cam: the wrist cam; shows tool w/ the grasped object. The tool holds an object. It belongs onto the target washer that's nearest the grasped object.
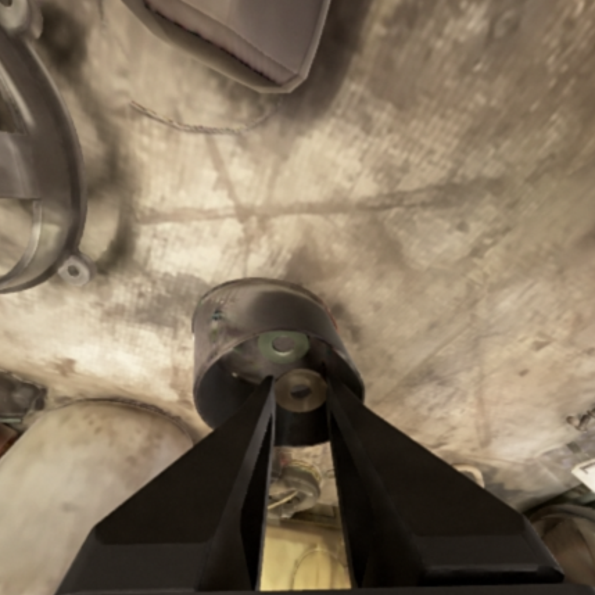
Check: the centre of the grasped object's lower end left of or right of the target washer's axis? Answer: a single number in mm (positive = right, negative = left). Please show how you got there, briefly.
Leading end at (300, 389), target washer at (283, 345)
Gap along the axis ≈ 26.4 mm
Pushed straight on, it lands at (299, 347)
Its miss has a component of 15.2 px right
Scale that way ≈ 1.97 px/mm
Offset = 15.2 / 1.97 = 7.7 mm
Answer: 7.7
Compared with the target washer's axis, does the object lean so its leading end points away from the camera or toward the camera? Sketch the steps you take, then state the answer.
Leading end at (300, 389)
10 mm back along its center line: (301, 408)
If it were straight, that would be at (301, 409)
The difference has a component of 1.6 px toward the camera
At about 1.54 px/mm, that's 1.6 / 1.54 = 1.0 mm
Its rear end leans asin(1.0 / 10) = 6° that way, so its leading end points away from the camera
Answer: Away
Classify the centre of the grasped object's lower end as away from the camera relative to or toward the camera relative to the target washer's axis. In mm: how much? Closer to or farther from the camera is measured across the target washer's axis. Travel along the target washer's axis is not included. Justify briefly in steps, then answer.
Leading end at (300, 389), target washer at (283, 345)
Gap along the axis ≈ 26.4 mm
Pushed straight on, it lands at (299, 347)
Its miss has a component of 2.9 px away from the camera
Scale that way ≈ 1.47 px/mm
Offset = 2.9 / 1.47 = 2.0 mm
Answer: Away, 2.0 mm
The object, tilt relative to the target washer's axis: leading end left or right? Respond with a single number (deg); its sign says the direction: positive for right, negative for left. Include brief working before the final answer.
Leading end at (300, 389)
10 mm back along its center line: (301, 408)
If it were straight, that would be at (301, 409)
The difference has a component of 0.0 px left
At about 2.51 px/mm, that's 0.0 / 2.51 = 0.0 mm
Its rear end leans asin(0.0 / 10) = 0° that way
Answer: 0
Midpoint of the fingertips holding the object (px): (300, 386)
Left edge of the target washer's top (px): (257, 345)
